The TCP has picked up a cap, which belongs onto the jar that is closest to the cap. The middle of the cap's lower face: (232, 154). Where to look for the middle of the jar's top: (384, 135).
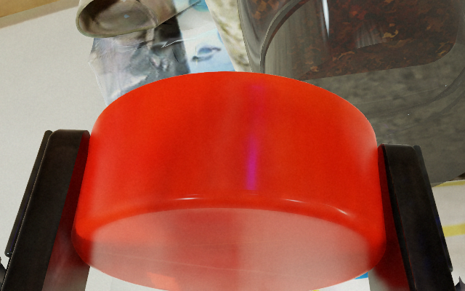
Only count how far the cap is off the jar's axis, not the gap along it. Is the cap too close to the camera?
Yes.
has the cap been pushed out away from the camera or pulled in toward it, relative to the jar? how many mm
pulled in toward the camera, 5.6 mm
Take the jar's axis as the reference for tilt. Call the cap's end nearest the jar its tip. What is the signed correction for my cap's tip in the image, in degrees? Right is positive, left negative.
-2°
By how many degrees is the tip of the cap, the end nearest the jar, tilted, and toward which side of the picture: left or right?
2° to the right
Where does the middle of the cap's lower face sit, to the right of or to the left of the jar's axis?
Left
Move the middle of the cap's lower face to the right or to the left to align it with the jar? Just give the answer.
Right
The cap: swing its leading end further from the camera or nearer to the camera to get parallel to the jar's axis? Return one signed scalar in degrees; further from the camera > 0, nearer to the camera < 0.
9
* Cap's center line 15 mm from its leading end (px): (230, 225)
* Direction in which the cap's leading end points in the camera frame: [0.03, -0.87, 0.49]
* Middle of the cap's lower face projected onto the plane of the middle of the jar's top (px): (233, 132)
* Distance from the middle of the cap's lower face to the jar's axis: 31.5 mm
